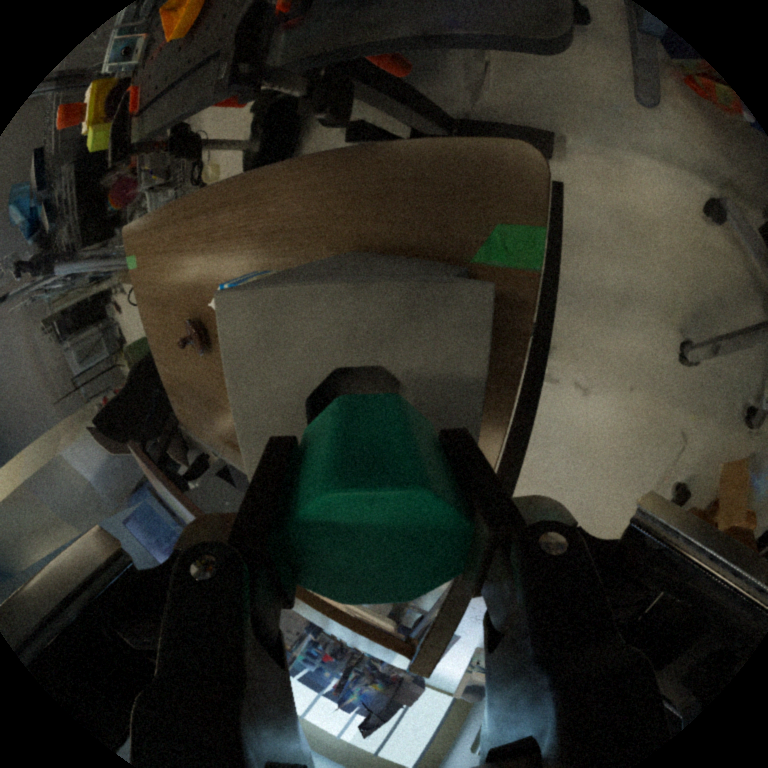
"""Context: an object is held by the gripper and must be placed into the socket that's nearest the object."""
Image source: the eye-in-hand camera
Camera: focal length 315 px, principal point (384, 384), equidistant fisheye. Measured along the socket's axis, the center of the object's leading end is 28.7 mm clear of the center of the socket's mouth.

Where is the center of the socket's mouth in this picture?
(360, 416)

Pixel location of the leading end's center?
(369, 451)

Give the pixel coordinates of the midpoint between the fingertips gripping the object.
(371, 462)

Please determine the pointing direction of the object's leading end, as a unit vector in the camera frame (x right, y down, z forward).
[-0.08, -0.35, 0.93]

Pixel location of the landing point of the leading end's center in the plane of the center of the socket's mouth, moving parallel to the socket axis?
(360, 409)

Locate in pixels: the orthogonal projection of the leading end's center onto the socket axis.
(369, 460)

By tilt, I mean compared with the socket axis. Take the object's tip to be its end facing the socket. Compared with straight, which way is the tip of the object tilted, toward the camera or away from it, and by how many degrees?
Away from the camera, 1.8°

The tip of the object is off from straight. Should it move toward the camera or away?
toward

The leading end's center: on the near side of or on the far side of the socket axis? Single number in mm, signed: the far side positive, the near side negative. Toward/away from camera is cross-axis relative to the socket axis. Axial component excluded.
-3.1

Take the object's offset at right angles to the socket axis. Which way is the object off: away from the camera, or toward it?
toward

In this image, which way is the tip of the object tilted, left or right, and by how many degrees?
Right, 4.9 degrees

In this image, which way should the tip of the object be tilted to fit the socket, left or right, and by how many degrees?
Left, 4.9 degrees
